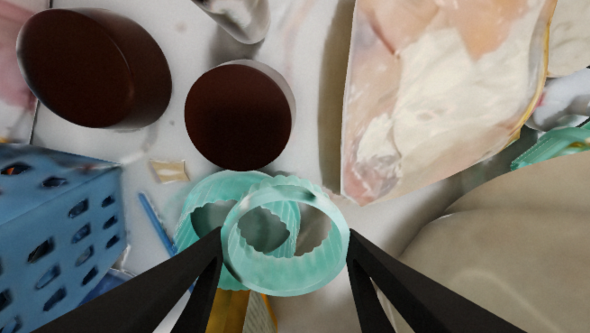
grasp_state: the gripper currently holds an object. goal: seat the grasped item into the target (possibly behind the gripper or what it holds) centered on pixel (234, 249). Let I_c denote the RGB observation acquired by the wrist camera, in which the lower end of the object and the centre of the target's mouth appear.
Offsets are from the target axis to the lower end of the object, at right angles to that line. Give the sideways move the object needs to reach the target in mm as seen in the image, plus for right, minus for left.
-29.0 mm
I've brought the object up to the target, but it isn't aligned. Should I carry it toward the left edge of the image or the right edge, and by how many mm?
The left edge, 29.0 mm
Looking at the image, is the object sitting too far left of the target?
No
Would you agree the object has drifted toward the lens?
Yes
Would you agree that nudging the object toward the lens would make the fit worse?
Yes
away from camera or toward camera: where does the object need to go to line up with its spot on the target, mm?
away from camera, 29.7 mm
